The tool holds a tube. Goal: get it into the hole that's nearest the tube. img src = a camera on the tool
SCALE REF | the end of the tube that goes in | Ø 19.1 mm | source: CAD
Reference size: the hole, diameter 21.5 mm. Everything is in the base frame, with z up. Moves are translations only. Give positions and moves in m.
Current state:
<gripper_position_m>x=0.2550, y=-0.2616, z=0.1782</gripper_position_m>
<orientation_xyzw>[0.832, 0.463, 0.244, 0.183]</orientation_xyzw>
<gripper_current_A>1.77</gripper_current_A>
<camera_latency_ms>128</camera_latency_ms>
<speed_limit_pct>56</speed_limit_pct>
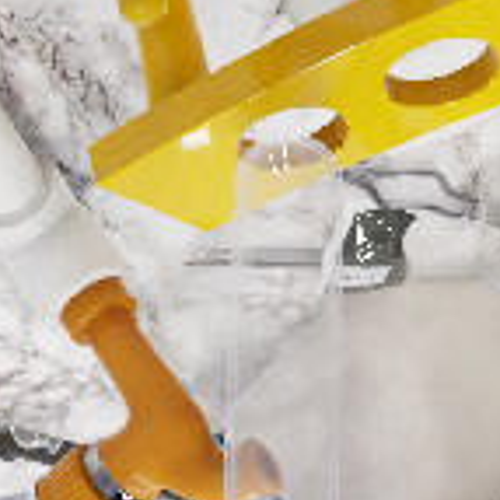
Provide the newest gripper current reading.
1.77 A
